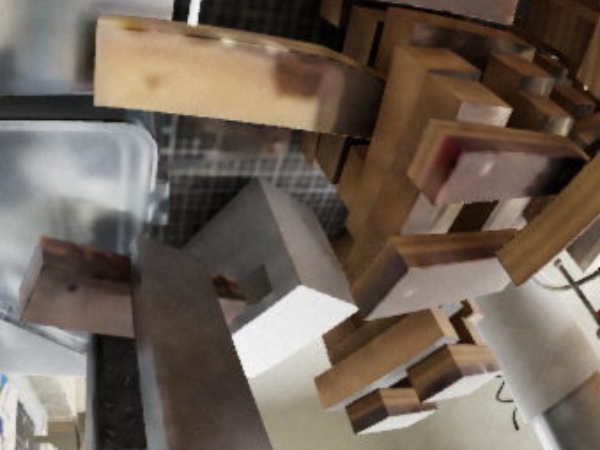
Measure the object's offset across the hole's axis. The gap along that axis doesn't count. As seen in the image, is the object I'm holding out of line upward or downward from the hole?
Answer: downward

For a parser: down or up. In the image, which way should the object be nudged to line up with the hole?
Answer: up

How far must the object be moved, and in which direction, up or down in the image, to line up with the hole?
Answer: 9 mm up

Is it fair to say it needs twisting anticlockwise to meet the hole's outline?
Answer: No

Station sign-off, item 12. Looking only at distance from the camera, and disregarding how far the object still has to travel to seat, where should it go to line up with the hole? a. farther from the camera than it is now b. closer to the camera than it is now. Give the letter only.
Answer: a

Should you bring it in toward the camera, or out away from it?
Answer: Out away from it

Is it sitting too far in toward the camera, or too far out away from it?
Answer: Too far in toward the camera

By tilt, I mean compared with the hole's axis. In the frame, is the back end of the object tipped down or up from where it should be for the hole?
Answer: down
